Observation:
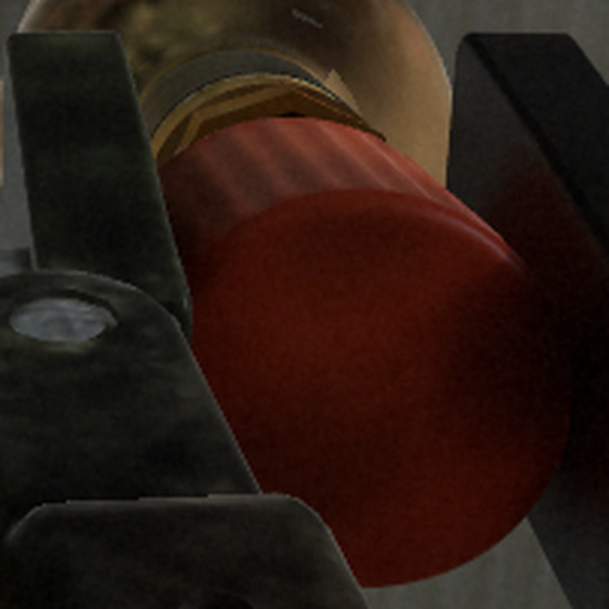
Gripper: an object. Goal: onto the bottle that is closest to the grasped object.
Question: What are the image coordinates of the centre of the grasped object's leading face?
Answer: [291, 295]

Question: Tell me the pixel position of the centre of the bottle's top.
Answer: [286, 219]

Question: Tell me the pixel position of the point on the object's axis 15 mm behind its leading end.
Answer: [344, 385]

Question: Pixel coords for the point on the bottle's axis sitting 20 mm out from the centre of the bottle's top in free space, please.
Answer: [308, 249]

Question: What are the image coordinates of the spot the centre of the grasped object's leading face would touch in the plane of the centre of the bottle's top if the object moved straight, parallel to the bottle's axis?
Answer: [254, 232]

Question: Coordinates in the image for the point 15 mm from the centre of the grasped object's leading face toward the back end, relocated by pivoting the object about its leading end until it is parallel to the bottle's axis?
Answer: [311, 330]

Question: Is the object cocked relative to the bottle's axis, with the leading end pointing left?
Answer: yes

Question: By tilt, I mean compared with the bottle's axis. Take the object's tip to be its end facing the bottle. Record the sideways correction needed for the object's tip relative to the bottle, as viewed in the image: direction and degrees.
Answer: Right, 7°

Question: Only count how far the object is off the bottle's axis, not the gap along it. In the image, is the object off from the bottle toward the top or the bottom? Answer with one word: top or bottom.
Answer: bottom

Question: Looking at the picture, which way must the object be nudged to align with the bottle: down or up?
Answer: Up

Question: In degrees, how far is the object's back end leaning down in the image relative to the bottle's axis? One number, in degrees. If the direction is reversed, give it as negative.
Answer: 12
